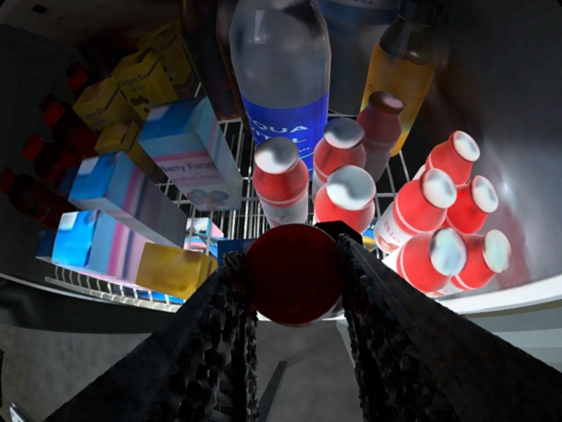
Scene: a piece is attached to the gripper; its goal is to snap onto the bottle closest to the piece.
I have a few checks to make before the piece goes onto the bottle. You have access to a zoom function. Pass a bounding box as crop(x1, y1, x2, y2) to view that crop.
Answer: crop(220, 170, 420, 370)
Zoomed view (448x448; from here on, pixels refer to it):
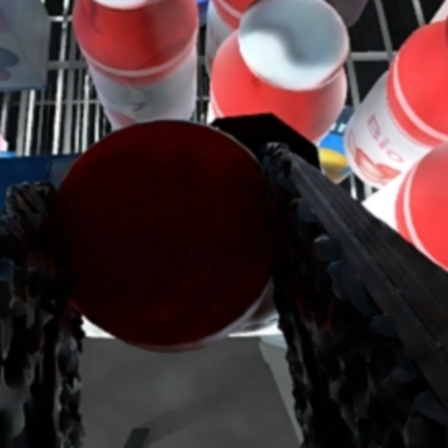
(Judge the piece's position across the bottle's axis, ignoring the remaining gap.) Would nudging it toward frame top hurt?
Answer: No
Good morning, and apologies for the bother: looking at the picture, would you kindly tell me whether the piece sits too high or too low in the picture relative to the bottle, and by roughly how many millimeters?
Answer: Too low, by 11 mm
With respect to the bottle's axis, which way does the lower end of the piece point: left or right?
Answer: Right
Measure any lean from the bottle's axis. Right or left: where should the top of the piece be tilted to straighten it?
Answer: right
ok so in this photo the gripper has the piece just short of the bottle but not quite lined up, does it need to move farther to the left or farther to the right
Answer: farther to the right
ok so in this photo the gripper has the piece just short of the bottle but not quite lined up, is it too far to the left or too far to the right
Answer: too far to the left
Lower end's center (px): (171, 248)
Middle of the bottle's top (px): (251, 180)
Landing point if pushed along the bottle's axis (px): (172, 251)
